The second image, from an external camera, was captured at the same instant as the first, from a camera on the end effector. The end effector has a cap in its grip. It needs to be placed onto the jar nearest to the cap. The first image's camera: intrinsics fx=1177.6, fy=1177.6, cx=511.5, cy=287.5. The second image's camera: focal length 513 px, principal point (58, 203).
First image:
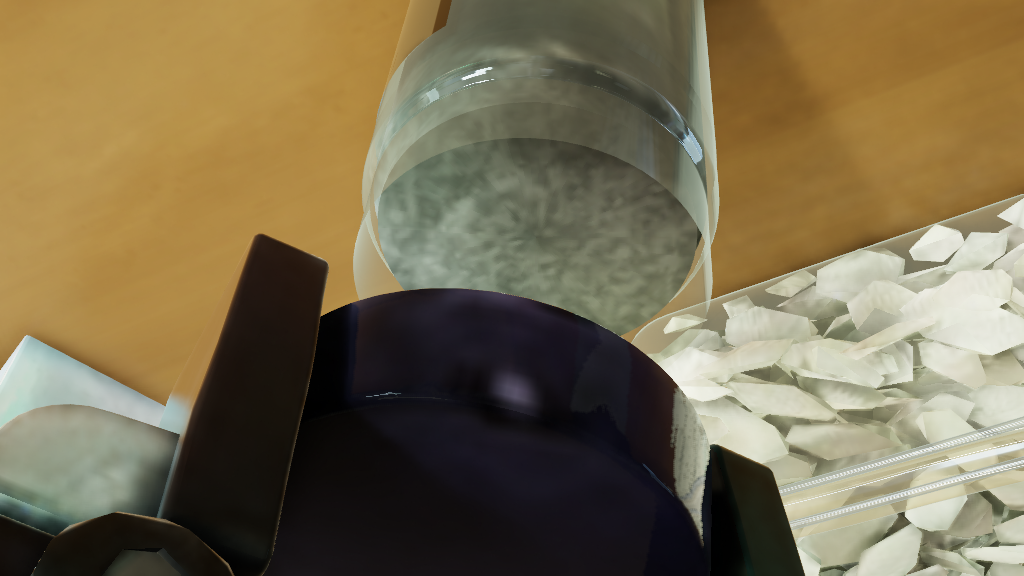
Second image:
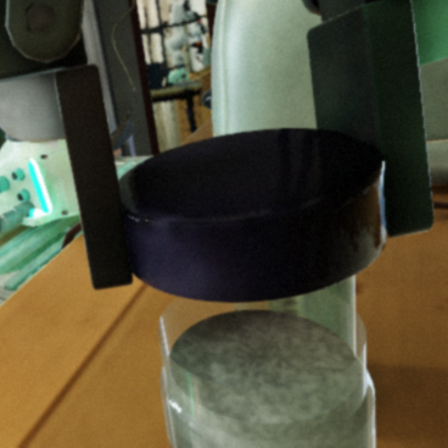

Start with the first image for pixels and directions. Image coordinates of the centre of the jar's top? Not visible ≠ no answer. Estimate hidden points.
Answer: (536, 238)
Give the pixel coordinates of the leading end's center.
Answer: (479, 459)
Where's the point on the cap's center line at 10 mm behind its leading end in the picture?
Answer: (462, 543)
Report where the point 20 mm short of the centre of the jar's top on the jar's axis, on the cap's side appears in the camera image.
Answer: (523, 362)
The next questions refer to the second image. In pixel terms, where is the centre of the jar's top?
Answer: (257, 357)
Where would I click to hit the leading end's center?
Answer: (244, 234)
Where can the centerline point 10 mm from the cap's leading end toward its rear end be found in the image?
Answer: (236, 183)
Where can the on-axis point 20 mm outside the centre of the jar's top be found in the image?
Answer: (250, 273)
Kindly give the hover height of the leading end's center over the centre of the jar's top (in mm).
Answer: 31 mm
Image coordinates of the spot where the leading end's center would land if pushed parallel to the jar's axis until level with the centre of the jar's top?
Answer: (256, 372)
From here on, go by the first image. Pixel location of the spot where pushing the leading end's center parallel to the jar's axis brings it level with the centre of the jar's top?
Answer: (505, 254)
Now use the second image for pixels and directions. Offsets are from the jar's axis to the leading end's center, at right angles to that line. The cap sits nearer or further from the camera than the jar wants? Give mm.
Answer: Nearer, 4 mm.
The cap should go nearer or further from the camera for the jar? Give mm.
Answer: Further, 4 mm.
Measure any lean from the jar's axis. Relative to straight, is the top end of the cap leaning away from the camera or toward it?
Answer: It leans 1.8 degrees toward the camera.
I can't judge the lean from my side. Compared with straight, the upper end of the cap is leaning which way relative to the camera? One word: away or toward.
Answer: toward
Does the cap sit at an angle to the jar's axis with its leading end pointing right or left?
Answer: right
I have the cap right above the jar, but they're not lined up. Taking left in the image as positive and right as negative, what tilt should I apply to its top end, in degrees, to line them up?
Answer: -2.6°
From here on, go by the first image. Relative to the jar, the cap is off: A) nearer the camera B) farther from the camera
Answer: B
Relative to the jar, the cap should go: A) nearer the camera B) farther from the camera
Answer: A
